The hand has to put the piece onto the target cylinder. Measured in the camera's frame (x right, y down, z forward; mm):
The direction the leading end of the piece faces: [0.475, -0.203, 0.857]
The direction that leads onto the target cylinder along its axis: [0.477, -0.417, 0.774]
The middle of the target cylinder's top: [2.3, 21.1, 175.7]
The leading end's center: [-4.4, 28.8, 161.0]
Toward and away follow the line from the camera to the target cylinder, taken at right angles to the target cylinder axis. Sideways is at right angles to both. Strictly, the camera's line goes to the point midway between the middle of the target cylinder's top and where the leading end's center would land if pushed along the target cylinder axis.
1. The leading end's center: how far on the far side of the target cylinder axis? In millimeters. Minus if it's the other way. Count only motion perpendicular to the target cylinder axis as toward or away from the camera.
-1
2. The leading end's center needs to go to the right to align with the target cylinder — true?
no
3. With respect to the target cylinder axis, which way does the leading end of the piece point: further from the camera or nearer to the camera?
further
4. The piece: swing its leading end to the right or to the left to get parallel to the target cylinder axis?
left
